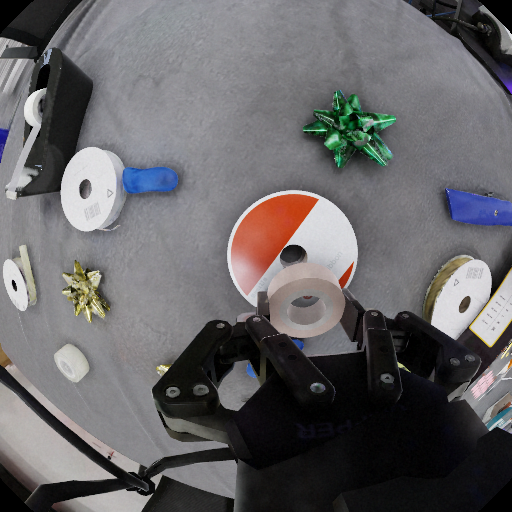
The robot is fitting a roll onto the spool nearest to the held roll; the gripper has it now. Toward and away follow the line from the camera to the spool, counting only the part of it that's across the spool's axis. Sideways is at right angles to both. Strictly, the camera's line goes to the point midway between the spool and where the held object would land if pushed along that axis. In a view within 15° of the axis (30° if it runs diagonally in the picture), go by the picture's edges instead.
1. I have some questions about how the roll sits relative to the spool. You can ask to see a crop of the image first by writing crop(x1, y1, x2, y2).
crop(200, 150, 460, 410)
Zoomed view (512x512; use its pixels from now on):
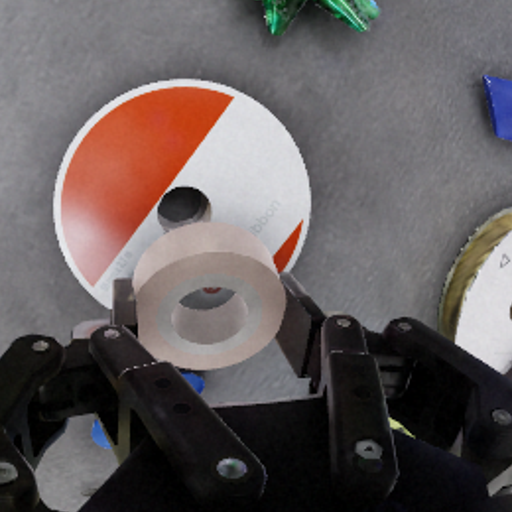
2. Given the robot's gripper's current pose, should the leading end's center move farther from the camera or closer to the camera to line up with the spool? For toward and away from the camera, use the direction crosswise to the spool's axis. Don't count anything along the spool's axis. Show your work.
Leading end at [204, 283], spool at [184, 213]
Gap along the axis ≈ 9.4 mm
Pushed straight on, it lands at [201, 274]
Its miss has a component of 63.2 px farther from the camera
Scale that way ≈ 2.48 px/mm
Offset = 63.2 / 2.48 = 25.5 mm
Final answer: Closer
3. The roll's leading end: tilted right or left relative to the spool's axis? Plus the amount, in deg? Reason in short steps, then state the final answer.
Leading end at [204, 283]
10 mm back along its center line: [207, 300]
If it were straight, that would be at [208, 294]
The difference has a component of 2.5 px left
At about 2.84 px/mm, that's 2.5 / 2.84 = 0.9 mm
Its rear end leans asin(0.9 / 10) = 5° that way, so its leading end points right
Final answer: 5° right
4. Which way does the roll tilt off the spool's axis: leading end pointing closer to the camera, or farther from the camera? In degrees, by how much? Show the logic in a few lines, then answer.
If it were straight, the roll would be seen about 24° from end-on
It's seen about 38° from end-on
Its rear end leans 38 - 24 = 14° farther from the camera, so its leading end points closer to the camera
Final answer: 14° closer
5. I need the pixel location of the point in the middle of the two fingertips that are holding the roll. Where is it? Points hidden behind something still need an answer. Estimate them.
[202, 296]
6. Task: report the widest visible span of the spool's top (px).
258
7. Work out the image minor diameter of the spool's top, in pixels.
249
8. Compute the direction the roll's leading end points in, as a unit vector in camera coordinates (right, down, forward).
[0.07, -0.47, 0.88]
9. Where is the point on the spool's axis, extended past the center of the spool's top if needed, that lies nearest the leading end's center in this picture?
[187, 219]
